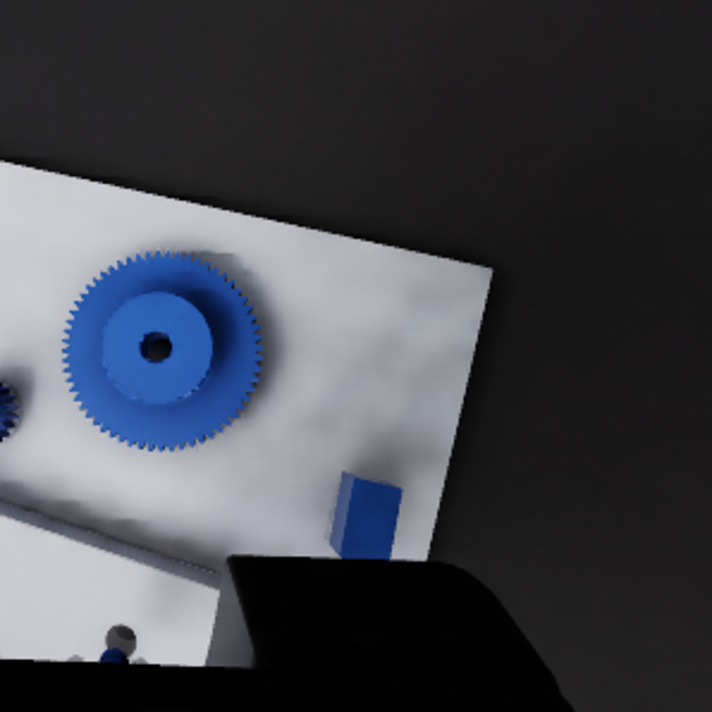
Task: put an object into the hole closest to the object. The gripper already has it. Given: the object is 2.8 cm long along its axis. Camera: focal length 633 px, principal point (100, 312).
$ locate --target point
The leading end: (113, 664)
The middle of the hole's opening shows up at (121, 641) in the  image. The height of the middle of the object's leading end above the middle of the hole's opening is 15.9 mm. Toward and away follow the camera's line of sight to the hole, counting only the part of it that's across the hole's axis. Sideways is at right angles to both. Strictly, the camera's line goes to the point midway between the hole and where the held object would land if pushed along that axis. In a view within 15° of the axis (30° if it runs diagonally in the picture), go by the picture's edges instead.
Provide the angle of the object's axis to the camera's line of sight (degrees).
15°

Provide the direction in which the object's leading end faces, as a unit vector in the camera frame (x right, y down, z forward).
[0.08, 0.24, 0.97]

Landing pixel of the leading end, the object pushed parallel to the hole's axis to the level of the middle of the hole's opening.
(122, 641)

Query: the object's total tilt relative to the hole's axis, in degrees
9°
